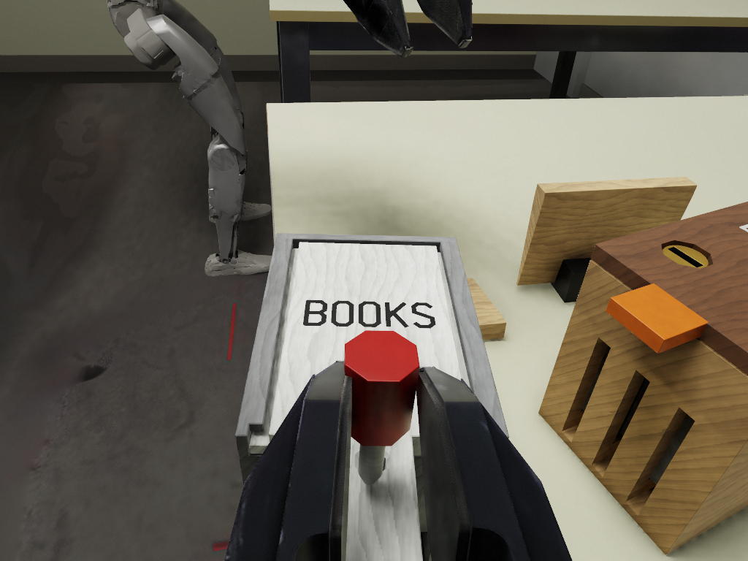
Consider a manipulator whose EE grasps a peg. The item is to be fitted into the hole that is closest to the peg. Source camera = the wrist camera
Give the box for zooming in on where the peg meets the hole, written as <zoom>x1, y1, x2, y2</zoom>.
<zoom>280, 390, 450, 560</zoom>
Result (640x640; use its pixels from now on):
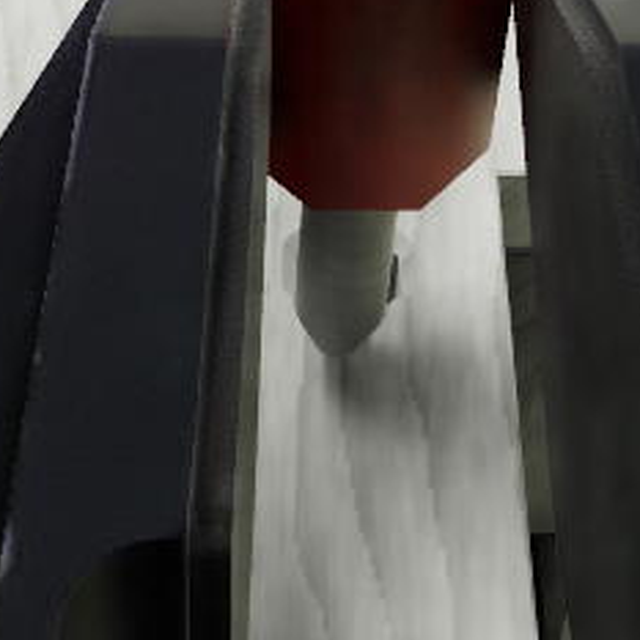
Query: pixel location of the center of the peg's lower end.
[336, 339]
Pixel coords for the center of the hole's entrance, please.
[348, 265]
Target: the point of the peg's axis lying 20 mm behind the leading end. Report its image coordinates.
[356, 142]
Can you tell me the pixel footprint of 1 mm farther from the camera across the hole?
12.4
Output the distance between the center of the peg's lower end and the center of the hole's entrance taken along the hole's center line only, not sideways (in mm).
2
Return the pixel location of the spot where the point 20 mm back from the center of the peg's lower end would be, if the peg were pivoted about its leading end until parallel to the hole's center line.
[349, 146]
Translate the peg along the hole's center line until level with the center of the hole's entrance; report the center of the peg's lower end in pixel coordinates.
[335, 359]
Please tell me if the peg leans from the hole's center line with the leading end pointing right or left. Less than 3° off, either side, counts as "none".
none
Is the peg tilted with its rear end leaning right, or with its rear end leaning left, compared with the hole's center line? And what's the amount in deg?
1° right
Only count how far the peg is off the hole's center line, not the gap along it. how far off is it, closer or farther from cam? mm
closer, 7 mm
